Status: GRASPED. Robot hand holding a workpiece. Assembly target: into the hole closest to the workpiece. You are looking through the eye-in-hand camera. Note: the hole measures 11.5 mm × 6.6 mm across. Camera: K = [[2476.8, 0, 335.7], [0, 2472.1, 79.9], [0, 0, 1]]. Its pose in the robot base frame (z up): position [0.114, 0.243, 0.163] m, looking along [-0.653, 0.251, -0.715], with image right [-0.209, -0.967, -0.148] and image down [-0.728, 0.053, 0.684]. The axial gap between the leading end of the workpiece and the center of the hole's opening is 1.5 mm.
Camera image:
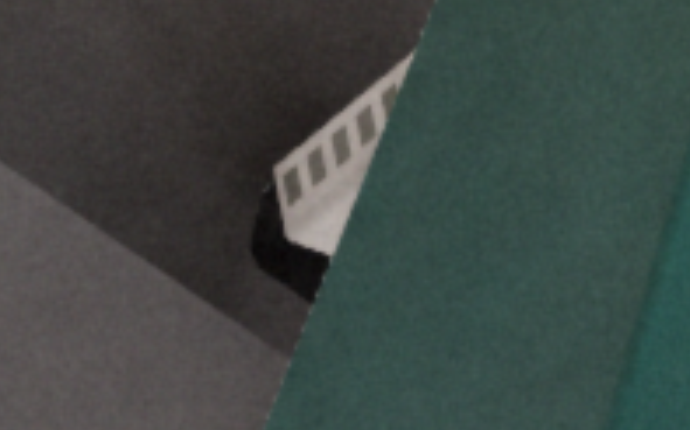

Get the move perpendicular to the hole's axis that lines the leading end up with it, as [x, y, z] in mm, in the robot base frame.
[-0.9, -0.7, 1.3]
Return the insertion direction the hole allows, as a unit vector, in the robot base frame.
[-0.60, 0.80, 0.00]
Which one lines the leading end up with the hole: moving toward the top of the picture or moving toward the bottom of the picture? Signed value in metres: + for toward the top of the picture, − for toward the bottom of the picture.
-0.002
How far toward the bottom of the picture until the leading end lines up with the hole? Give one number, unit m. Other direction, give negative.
0.002
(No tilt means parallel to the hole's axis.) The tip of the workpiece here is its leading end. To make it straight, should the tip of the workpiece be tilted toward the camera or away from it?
The tip should be tilted 5° away from the camera.
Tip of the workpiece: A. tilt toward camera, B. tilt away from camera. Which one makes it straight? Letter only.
B
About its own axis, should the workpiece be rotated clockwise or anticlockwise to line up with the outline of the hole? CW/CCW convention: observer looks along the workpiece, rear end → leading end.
Clockwise
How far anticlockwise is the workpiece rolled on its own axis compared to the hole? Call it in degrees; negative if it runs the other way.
19
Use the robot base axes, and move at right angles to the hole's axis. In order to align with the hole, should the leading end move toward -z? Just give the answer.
No
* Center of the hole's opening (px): (334, 269)
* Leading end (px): (340, 231)
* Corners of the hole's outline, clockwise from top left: (267, 172), (417, 280), (402, 367), (246, 258)
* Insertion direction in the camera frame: [-0.65, 0.48, 0.59]
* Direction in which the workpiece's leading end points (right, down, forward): [-0.65, 0.55, 0.52]
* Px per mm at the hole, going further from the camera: 11.2
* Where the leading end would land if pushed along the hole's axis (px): (323, 243)
